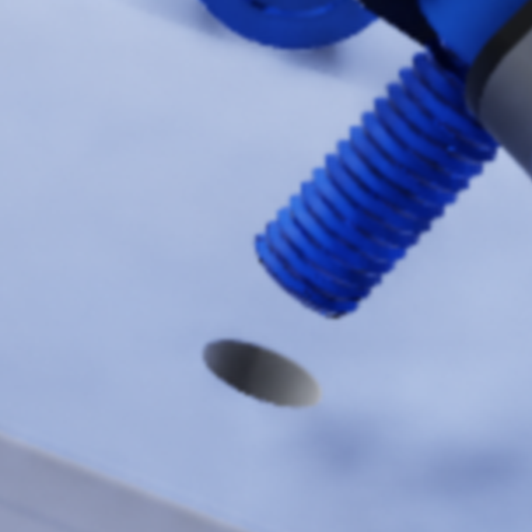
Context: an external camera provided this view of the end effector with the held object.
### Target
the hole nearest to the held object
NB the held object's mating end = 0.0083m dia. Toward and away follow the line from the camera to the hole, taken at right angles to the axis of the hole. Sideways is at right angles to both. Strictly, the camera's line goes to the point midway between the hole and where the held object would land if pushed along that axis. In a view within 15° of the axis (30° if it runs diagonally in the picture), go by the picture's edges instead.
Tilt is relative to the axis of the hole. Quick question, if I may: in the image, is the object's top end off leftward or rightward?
It is off 18° rightward.

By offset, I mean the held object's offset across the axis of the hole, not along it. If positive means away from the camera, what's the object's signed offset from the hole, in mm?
-6.2 mm

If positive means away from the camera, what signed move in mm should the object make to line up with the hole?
+6.2 mm
